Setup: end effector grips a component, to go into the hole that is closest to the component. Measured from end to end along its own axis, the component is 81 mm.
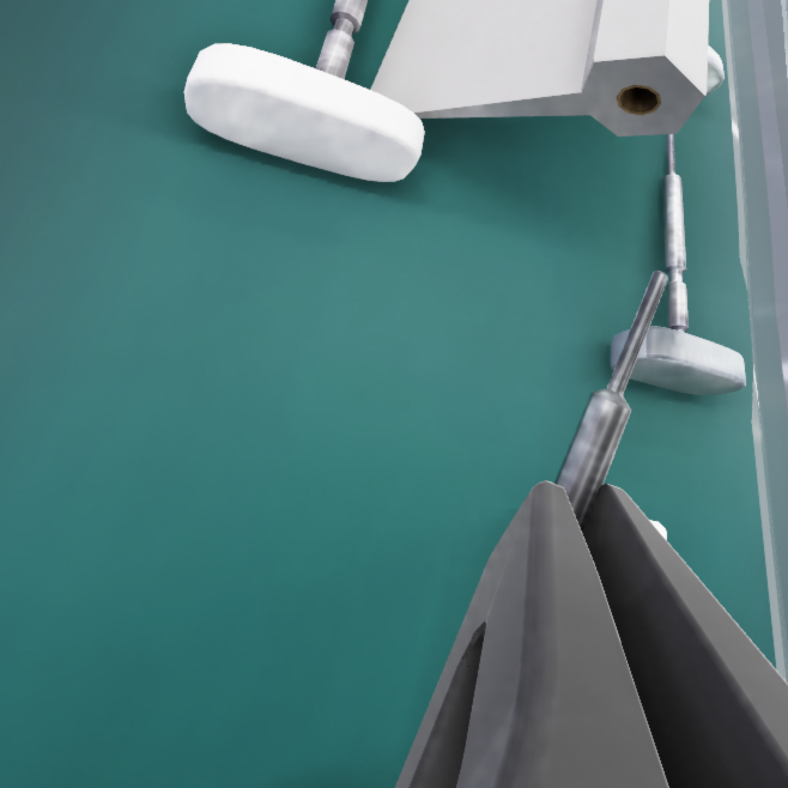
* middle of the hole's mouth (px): x=638, y=100
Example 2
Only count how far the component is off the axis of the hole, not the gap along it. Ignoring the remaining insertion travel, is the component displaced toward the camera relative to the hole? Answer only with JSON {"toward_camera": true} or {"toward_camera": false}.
{"toward_camera": true}
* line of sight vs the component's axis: 76.6°
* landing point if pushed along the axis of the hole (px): x=673, y=96
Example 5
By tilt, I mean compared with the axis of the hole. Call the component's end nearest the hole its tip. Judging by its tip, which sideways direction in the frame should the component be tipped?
Left
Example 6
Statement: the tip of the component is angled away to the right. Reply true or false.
true
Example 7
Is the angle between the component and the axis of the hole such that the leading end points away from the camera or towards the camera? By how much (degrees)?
8.8° towards
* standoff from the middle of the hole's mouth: 3.31 cm
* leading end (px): x=661, y=272
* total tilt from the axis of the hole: 18.8°
